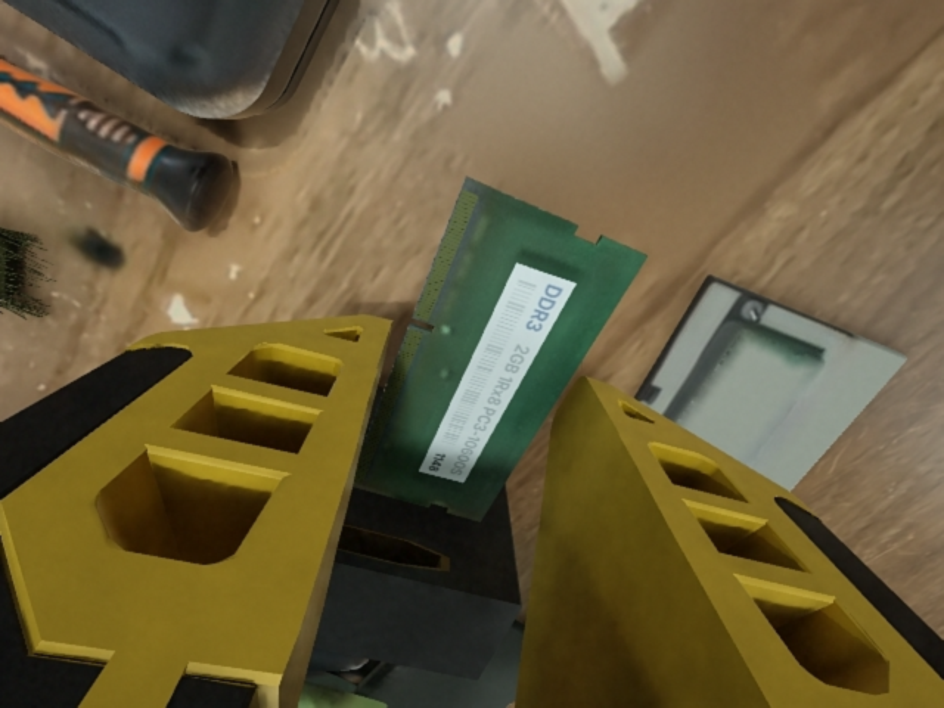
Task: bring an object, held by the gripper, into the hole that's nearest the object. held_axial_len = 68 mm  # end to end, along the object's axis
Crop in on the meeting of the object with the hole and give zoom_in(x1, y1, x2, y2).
zoom_in(160, 180, 680, 700)
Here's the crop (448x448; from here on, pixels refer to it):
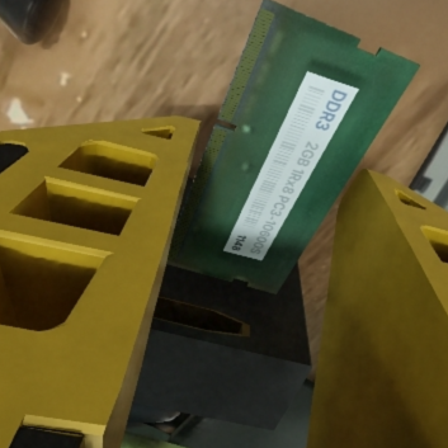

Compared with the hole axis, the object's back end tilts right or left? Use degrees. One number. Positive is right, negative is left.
3

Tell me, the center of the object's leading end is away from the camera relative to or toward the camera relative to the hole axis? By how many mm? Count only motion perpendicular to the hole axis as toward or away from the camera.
7 mm away

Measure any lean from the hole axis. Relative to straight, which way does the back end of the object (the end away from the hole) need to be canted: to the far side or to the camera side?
Far side

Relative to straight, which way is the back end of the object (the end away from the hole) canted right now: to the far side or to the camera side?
Camera side

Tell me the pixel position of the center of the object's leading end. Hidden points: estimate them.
[220, 277]

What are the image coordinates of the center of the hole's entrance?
[177, 312]

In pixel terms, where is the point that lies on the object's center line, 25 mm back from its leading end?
[255, 208]

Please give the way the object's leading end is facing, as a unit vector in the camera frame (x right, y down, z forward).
[-0.37, 0.78, 0.51]

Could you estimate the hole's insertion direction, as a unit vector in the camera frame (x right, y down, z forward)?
[-0.35, 0.85, 0.40]

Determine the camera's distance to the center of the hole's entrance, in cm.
11.4 cm

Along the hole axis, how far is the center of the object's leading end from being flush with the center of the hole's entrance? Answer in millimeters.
9 mm

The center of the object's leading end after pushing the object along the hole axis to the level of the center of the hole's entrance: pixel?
[210, 302]

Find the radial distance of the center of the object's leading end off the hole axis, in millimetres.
10
